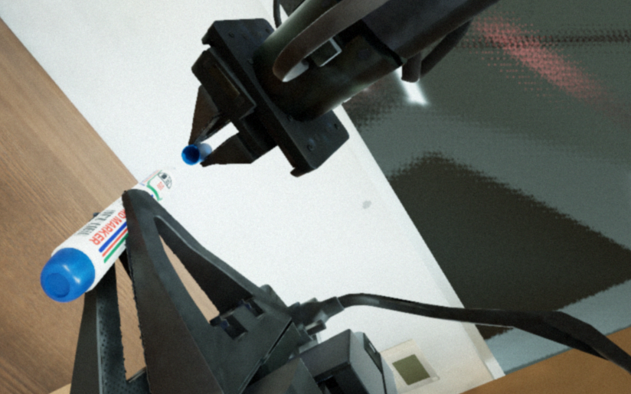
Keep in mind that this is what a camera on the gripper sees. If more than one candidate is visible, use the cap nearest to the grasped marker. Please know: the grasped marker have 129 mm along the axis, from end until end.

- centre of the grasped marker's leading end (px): (174, 169)
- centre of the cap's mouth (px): (190, 155)
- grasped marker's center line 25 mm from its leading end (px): (163, 179)
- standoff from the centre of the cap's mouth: 25.7 mm
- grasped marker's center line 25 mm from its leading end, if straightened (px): (158, 174)
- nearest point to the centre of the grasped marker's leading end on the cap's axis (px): (178, 158)

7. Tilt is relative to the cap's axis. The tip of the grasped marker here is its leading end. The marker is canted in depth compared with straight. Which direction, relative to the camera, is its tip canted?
Away from the camera

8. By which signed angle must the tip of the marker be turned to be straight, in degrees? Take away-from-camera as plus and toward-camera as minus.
-4.7°

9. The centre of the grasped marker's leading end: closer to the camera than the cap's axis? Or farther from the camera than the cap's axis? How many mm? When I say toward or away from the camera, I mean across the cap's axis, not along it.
5.5 mm farther

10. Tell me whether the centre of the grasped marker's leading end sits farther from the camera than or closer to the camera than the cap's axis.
farther

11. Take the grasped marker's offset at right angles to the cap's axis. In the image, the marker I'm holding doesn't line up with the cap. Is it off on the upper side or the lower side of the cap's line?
lower

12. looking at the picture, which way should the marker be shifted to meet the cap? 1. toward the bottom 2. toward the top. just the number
2
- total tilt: 9.5 deg
